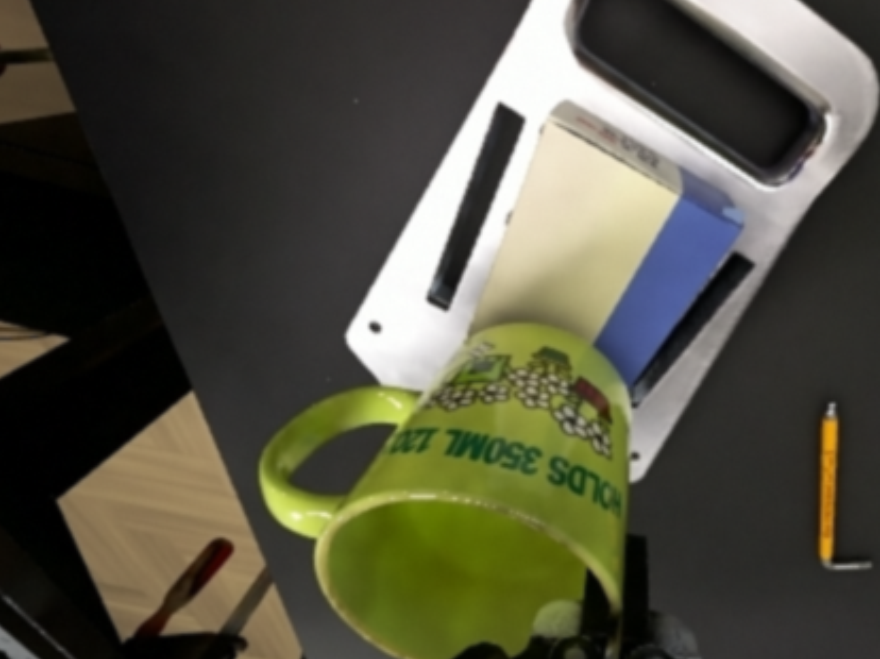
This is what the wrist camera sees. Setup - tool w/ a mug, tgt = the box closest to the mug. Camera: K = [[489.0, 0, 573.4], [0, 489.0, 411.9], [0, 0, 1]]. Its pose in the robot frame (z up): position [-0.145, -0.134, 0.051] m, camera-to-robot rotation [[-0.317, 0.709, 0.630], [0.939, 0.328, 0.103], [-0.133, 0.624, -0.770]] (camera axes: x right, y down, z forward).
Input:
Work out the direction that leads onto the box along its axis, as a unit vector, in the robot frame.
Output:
[0.00, 0.00, -1.00]

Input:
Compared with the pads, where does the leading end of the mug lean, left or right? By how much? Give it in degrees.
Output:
Right, 1 deg

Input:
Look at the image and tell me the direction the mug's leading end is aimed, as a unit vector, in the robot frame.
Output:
[0.07, 0.02, -1.00]

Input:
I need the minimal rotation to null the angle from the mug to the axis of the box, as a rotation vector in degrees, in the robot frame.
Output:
[-1, 4, 0]

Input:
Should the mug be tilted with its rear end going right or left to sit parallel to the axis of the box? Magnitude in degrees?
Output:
Right, 1 deg

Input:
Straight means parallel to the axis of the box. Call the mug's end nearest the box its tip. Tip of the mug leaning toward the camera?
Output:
No

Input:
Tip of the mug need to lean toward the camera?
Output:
Yes
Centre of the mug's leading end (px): (534, 410)
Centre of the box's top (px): (532, 395)
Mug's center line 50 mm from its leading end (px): (506, 490)
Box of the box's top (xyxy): [404, 108, 749, 542]
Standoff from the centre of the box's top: 8.3 mm
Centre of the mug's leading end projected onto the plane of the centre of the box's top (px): (538, 399)
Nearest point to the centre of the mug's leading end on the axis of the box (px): (528, 406)
